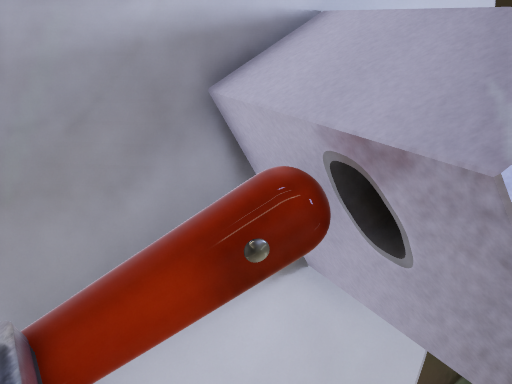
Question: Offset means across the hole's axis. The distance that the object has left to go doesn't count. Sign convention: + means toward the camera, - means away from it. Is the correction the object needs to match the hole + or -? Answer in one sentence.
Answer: The correction is -.
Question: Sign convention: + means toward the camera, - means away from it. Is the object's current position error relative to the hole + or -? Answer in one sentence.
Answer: The error is +.
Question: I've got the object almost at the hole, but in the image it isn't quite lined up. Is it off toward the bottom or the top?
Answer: top
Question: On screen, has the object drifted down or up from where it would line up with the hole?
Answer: Up
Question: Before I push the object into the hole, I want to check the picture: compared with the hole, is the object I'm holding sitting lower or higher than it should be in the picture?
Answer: higher
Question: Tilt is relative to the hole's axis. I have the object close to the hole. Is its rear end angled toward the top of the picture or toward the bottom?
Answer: Top
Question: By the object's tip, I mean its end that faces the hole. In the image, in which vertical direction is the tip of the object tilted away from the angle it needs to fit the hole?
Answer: Down
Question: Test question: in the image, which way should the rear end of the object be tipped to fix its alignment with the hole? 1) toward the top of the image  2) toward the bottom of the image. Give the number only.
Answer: 2
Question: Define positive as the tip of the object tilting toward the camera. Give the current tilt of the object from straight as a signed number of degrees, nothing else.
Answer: 11
